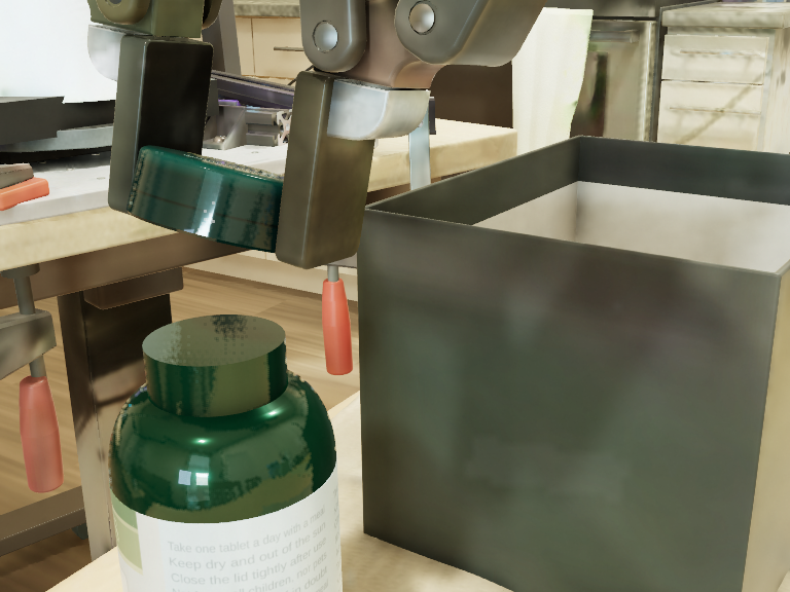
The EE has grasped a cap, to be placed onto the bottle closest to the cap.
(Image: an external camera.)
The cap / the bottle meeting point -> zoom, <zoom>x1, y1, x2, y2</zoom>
<zoom>40, 90, 400, 450</zoom>
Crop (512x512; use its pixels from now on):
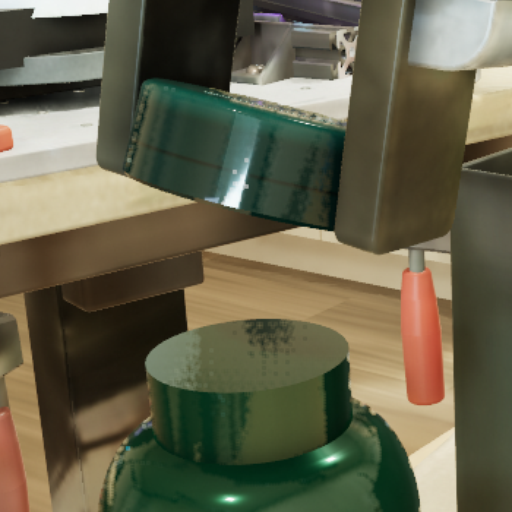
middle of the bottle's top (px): (248, 353)
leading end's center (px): (258, 202)
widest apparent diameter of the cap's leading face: 274 px
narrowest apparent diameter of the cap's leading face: 27 px
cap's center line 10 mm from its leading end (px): (273, 136)
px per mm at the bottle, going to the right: 6.7
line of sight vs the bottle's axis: 69°
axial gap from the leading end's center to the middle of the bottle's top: 23.0 mm
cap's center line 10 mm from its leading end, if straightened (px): (253, 135)
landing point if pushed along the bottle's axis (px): (269, 347)
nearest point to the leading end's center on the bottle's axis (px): (236, 206)
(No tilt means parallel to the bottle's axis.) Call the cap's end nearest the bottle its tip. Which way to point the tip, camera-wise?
Away from the camera.
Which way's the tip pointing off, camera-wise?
Toward the camera.
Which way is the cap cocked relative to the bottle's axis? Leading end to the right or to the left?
left
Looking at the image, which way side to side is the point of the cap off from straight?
Left
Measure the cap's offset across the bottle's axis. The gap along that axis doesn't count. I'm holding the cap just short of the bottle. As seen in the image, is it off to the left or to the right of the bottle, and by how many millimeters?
To the right, 3.2 mm
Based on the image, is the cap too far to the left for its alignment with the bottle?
No
